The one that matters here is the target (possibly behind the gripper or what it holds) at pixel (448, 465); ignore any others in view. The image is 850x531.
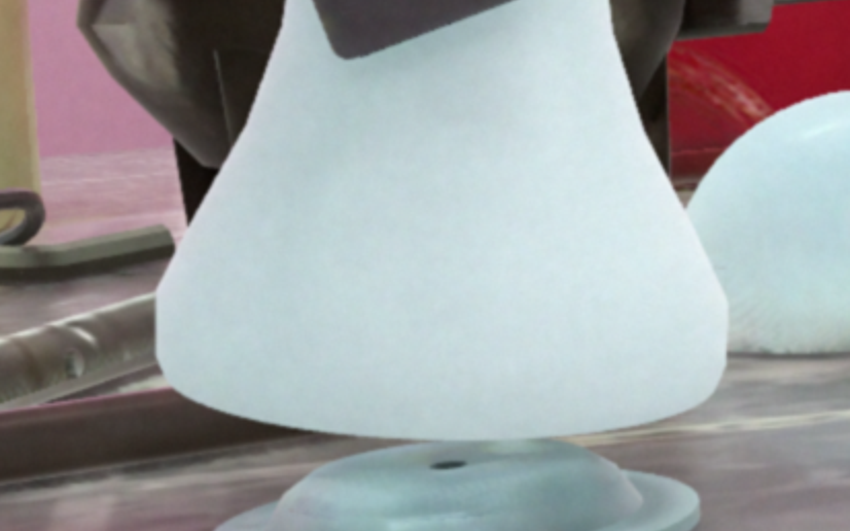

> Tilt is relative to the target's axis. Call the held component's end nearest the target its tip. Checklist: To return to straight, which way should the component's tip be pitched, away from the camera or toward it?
The tip should be pitched 4° toward the camera.
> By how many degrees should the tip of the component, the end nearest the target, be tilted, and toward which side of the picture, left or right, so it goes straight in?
6° to the right
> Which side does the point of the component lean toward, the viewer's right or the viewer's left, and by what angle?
The viewer's left, 6°
